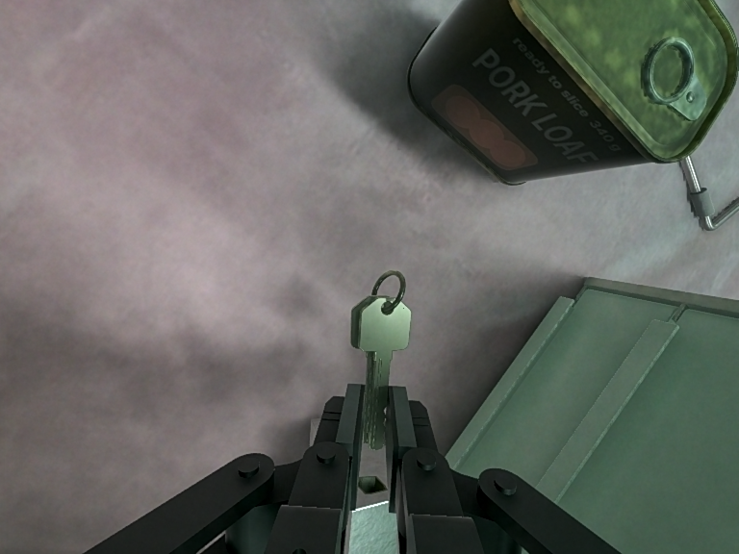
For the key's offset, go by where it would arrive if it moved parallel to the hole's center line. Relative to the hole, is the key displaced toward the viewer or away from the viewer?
Toward the viewer
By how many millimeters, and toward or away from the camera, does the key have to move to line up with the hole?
4.7 mm away from the camera.
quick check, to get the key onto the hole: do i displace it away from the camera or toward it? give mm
away from the camera, 4.7 mm
